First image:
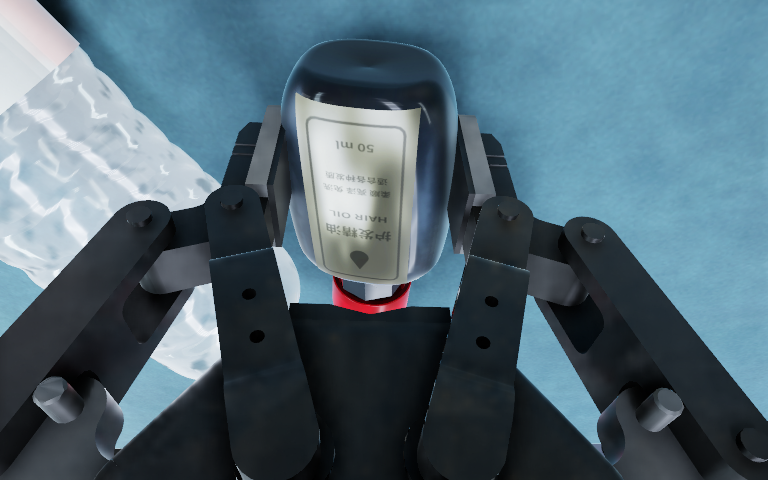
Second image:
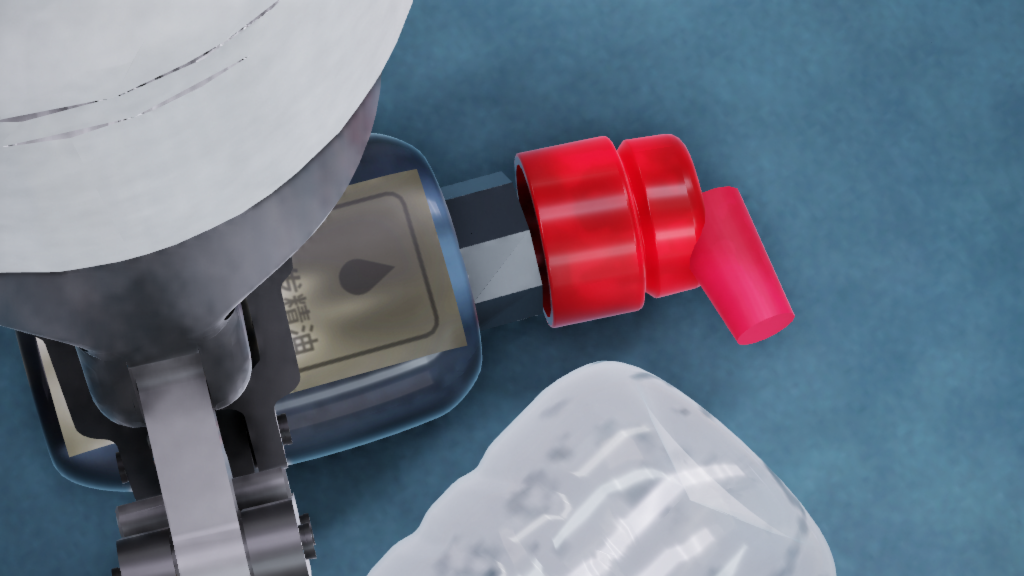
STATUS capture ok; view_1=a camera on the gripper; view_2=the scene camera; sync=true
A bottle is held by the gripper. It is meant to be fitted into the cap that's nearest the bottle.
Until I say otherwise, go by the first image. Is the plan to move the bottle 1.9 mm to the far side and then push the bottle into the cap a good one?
Not yet. Tilt the bottle's rear end 4.2° right, pivoting on its leading end. Then make that move, and push it straight in.

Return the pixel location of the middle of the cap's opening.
(372, 272)

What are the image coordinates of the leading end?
(371, 273)

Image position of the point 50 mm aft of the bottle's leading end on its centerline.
(370, 176)

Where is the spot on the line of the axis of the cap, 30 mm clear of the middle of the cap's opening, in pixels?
(378, 219)

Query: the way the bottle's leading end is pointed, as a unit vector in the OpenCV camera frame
[-0.01, 0.65, 0.76]

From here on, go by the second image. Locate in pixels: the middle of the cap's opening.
(533, 241)

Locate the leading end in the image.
(522, 242)

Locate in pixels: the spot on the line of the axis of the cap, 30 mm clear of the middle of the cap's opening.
(366, 275)

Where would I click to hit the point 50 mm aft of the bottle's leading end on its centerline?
(245, 317)

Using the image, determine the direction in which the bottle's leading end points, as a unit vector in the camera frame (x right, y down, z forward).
[0.96, -0.26, 0.13]

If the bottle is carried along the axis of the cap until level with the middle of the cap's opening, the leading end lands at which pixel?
(534, 239)

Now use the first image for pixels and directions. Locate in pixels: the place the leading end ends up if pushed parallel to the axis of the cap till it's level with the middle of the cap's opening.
(371, 276)
